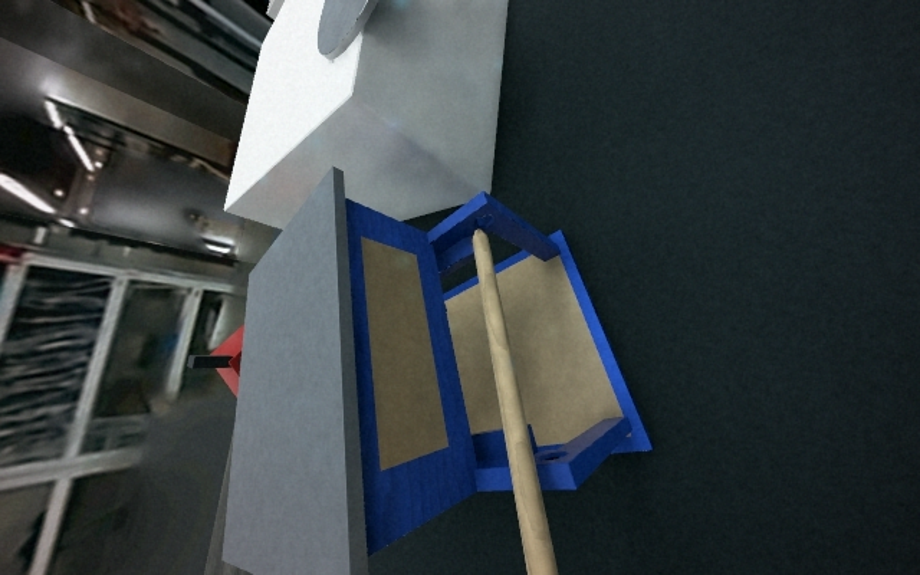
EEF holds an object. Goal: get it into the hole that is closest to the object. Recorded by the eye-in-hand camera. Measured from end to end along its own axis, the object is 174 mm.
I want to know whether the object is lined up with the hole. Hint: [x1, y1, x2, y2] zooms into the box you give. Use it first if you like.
[400, 140, 550, 290]
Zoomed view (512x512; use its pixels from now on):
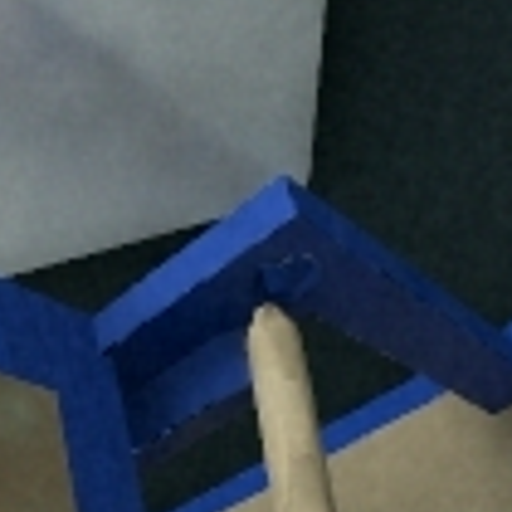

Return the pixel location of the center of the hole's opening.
(284, 278)

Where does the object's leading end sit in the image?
(267, 310)

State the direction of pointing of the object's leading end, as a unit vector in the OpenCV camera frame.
[-0.10, -0.83, 0.55]

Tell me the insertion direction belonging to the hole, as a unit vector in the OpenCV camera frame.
[-0.21, -0.90, 0.38]

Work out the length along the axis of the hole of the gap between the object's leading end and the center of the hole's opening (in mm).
3.2 mm

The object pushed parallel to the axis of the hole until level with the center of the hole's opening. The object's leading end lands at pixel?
(263, 294)

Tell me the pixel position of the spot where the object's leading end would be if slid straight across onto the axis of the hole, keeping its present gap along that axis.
(289, 294)

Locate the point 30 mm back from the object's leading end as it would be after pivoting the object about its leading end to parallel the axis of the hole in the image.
(315, 476)

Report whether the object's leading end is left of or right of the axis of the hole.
left

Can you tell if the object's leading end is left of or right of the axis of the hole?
left

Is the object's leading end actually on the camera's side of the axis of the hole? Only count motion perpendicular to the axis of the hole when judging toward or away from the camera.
no

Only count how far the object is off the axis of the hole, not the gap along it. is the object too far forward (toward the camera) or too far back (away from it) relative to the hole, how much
too far back, 2.5 mm

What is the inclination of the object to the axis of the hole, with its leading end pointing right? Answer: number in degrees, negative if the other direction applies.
+4

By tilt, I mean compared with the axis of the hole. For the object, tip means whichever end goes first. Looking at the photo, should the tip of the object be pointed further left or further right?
It should be pointed further left.

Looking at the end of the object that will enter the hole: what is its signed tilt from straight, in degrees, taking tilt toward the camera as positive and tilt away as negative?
-12°

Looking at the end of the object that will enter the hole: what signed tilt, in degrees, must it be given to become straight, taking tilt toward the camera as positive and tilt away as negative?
12°

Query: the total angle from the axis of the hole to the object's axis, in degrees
13°

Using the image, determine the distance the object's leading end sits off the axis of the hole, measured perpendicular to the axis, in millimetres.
4.7 mm
